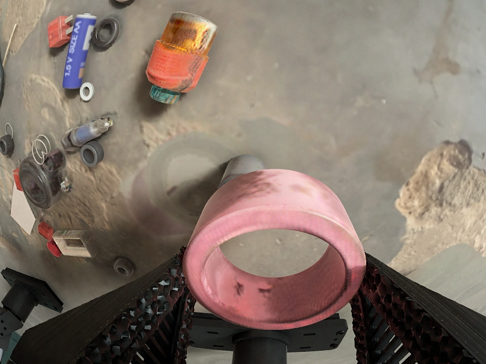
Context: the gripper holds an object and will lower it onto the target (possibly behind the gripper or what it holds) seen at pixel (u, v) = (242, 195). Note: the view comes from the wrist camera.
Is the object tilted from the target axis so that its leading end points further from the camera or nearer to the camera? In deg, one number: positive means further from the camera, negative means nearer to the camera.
1

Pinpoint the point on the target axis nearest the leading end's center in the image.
(236, 224)

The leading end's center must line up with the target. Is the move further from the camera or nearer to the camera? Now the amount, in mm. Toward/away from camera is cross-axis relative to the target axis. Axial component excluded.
nearer, 6.1 mm

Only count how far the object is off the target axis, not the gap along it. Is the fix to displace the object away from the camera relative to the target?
No

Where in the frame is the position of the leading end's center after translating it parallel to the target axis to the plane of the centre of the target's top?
(273, 208)

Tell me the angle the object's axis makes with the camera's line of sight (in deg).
39°

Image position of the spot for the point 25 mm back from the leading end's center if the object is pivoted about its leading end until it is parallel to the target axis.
(274, 280)

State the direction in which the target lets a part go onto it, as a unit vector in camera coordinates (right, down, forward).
[0.05, -0.54, 0.84]

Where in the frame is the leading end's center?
(273, 238)

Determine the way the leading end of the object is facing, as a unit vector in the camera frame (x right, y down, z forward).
[0.06, -0.53, 0.85]

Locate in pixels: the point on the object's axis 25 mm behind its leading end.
(274, 279)

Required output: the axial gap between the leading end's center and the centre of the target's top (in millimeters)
26.1 mm
